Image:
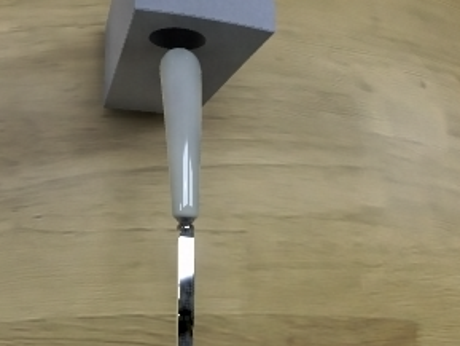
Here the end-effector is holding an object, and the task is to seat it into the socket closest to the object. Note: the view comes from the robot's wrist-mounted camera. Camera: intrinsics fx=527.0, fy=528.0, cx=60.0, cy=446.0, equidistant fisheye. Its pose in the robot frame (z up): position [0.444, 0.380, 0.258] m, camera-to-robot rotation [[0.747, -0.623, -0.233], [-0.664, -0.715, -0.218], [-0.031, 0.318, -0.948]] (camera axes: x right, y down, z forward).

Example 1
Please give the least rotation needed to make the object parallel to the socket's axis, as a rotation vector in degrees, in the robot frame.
[4, -4, -2]
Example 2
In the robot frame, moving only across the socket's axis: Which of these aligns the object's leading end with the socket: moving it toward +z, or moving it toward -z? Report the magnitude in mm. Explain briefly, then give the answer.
Move to the right ≈ -0.6 mm, along [0.71, -0.68, 0.18]
Move further from the camera ≈ -1.7 mm, along [0.13, -0.12, -0.98]
z: -0.6 × 0.18 + -1.7 × -0.98 = 1.6 mm
So: 1.6 mm +z
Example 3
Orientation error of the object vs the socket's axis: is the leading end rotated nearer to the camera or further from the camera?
Further
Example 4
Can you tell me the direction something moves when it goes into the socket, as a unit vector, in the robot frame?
[0.69, 0.72, 0.00]
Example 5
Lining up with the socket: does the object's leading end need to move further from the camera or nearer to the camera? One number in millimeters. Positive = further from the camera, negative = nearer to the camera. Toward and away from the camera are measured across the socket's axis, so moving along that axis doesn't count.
-1.7
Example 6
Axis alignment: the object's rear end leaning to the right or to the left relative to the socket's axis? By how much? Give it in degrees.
3° right
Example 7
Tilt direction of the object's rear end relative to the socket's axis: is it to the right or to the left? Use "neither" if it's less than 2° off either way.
Right
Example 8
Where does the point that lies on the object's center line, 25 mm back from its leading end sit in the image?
(182, 113)
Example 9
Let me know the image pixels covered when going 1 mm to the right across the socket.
3.0
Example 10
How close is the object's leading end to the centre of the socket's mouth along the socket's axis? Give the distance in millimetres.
3.5 mm
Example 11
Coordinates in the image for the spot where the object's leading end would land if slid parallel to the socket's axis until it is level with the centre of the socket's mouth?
(179, 41)
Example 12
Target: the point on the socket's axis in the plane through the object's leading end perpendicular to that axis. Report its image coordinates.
(177, 48)
